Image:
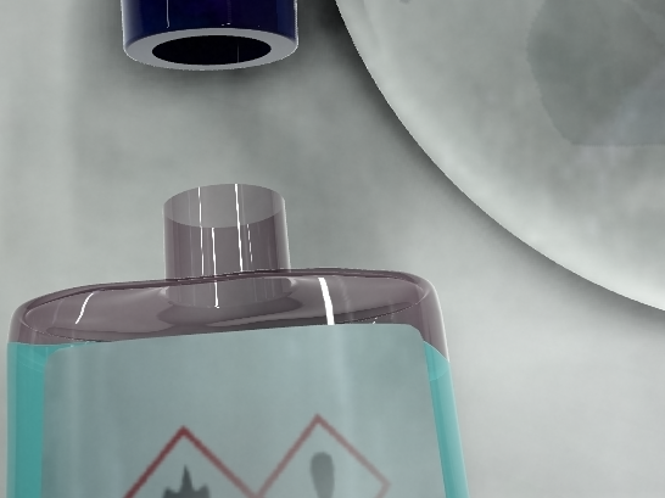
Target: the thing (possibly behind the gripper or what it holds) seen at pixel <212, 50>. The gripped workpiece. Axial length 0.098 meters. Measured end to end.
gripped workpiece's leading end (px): (224, 207)
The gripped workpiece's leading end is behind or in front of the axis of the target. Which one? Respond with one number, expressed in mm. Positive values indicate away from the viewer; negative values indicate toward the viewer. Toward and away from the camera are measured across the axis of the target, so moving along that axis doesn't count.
-3
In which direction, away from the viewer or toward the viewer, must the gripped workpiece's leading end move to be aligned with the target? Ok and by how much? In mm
away, 3 mm
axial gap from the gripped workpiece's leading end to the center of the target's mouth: 20 mm
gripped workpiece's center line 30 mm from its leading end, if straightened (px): (239, 453)
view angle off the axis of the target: 75 degrees
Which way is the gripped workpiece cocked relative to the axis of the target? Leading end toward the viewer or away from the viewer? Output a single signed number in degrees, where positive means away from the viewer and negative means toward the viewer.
17
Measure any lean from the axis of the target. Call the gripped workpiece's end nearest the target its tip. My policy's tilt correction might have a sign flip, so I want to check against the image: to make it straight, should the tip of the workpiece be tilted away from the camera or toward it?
The tip should be tilted toward the camera.
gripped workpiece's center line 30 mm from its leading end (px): (240, 461)
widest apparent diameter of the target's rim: 118 px
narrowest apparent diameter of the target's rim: 31 px
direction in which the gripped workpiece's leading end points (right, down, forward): [-0.09, -0.93, 0.35]
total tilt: 17 degrees
